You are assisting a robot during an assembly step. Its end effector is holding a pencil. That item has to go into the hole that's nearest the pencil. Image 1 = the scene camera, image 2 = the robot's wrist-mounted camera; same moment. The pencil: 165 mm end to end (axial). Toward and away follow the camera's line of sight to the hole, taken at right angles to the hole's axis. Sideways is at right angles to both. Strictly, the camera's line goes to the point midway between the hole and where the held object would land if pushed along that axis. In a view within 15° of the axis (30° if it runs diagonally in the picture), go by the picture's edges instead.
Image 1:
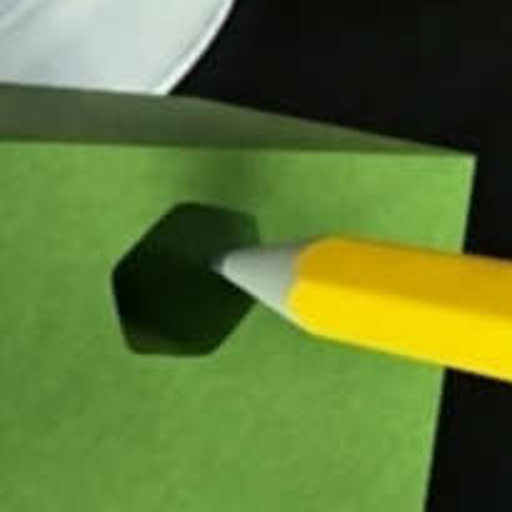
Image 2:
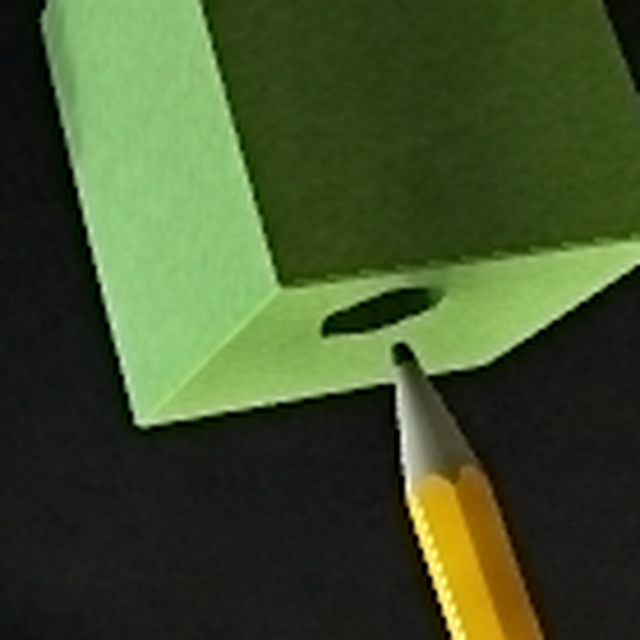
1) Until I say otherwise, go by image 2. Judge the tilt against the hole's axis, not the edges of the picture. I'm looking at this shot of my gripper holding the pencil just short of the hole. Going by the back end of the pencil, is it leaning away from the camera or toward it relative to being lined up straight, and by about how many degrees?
Toward the camera, 5.5°
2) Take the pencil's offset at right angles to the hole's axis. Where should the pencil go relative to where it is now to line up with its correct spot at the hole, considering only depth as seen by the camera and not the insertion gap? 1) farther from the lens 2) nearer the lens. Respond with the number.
1
